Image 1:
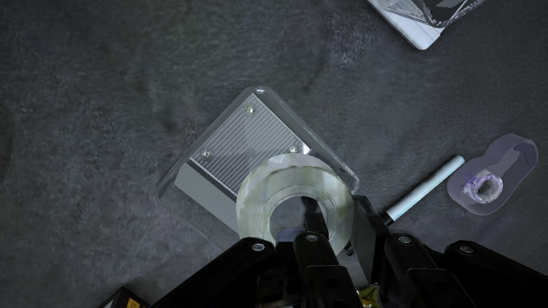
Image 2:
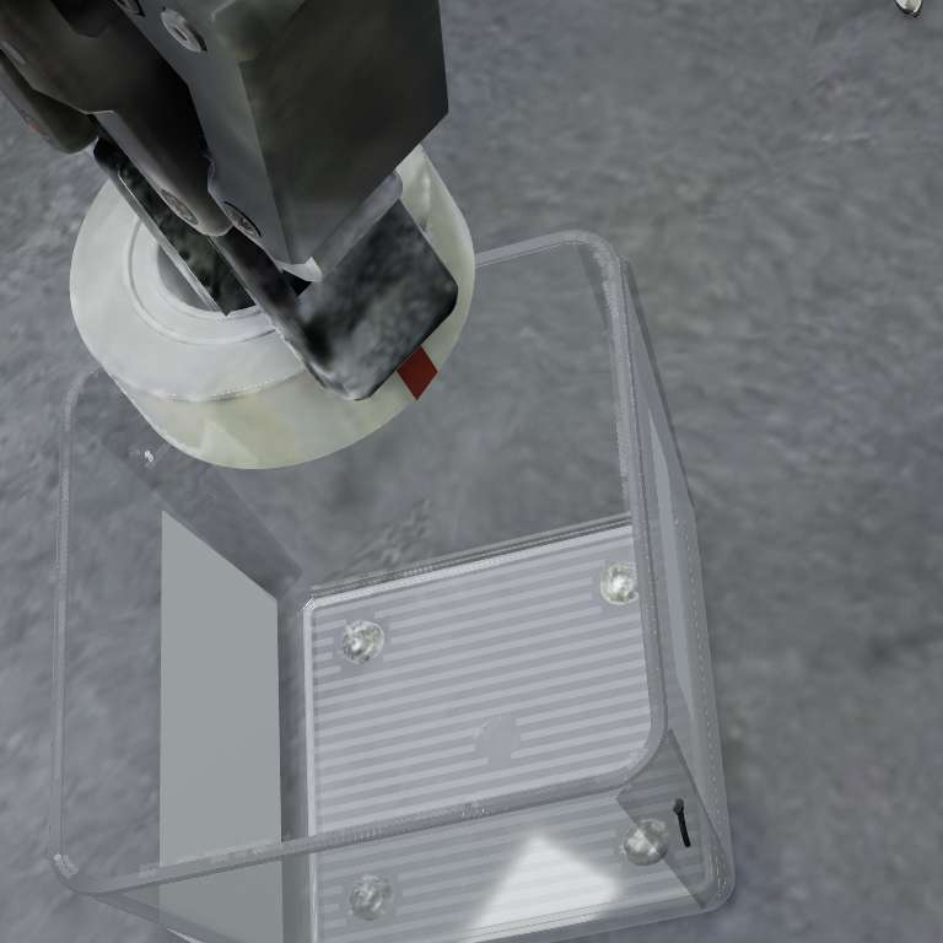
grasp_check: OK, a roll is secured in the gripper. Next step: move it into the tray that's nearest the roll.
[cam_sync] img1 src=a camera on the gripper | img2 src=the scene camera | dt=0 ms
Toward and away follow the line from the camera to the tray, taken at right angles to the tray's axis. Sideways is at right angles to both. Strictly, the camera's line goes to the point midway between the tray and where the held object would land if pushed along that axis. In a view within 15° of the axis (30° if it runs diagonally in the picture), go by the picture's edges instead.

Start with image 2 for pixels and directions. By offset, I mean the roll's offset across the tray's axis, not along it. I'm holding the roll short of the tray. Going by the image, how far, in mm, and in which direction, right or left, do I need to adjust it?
18.2 mm, left

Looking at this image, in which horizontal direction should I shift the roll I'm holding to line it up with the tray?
To the left.

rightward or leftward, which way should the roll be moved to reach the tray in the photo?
leftward
